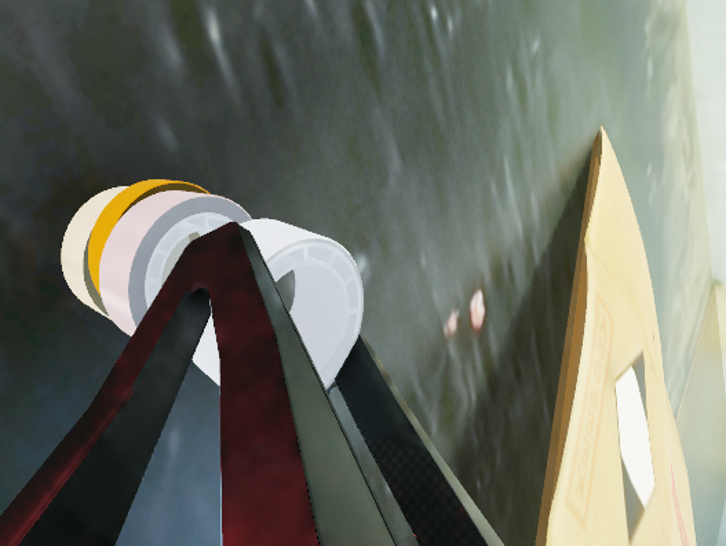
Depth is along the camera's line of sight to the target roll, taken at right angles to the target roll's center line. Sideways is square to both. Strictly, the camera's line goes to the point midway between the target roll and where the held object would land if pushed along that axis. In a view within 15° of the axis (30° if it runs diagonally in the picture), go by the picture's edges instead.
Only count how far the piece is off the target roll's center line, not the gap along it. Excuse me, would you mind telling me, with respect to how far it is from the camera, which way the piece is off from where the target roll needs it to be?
Too near the camera
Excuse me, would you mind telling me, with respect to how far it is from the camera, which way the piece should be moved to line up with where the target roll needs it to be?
Farther from the camera
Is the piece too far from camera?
No
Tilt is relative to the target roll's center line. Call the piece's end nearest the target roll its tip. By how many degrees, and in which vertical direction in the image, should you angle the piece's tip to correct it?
6° down
